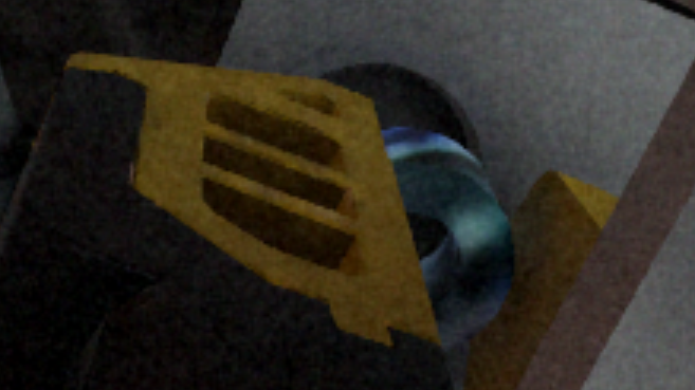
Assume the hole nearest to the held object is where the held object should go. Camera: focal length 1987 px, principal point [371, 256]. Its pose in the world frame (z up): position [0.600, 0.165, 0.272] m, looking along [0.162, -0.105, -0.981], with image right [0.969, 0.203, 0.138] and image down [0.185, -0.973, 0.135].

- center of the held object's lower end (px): [401, 218]
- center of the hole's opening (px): [372, 176]
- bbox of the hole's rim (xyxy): [259, 63, 484, 288]
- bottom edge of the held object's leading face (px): [400, 309]

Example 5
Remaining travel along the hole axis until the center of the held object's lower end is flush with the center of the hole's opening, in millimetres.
Unclear from nearly end-on: roughly 6 to 27 mm. A side view would help.
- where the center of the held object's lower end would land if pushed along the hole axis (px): [374, 197]

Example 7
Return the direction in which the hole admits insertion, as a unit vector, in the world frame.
[0.00, 0.00, -1.00]

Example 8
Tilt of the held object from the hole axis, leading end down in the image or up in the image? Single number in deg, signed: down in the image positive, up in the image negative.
-10

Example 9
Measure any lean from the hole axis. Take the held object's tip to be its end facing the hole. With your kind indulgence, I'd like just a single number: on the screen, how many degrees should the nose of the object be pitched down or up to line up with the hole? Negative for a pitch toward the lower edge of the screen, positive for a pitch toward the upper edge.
-10°

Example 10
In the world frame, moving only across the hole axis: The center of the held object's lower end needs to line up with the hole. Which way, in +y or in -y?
+y

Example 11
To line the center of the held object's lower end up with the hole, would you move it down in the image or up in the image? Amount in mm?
up, 2 mm

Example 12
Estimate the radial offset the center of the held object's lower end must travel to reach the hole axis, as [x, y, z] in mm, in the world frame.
[-0.6, 2.1, 0.0]
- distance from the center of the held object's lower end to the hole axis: 2 mm
